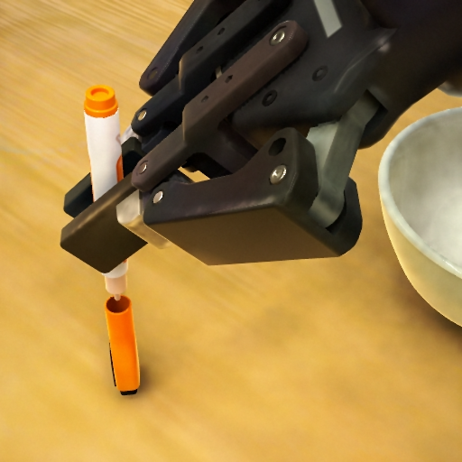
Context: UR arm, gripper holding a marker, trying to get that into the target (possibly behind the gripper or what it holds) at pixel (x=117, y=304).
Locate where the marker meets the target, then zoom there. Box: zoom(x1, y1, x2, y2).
zoom(70, 240, 170, 340)
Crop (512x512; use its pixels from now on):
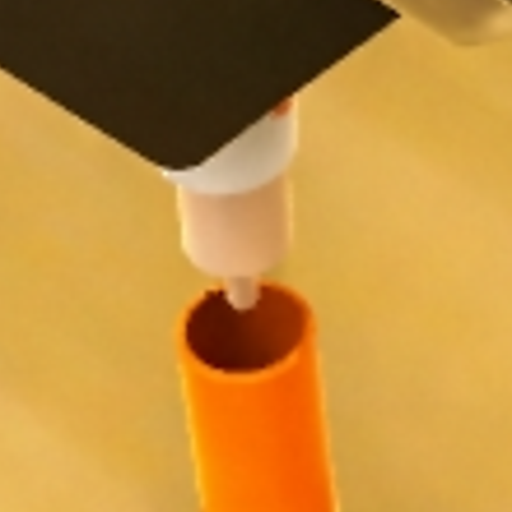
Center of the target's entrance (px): (245, 328)
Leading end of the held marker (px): (243, 305)
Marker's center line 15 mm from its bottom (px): (233, 166)
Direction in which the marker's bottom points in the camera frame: [-0.05, 0.73, 0.68]
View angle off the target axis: 41.8°
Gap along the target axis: 2 mm
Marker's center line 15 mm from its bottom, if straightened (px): (224, 166)
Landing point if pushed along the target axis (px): (246, 324)
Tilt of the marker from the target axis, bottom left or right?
Left
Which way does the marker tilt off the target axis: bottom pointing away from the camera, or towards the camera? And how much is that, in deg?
Away, 0.5°
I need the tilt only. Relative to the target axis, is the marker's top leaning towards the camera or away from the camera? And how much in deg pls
Towards, 0.5°
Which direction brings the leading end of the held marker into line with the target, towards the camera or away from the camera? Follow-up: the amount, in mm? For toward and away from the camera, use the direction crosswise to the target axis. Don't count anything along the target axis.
0 mm
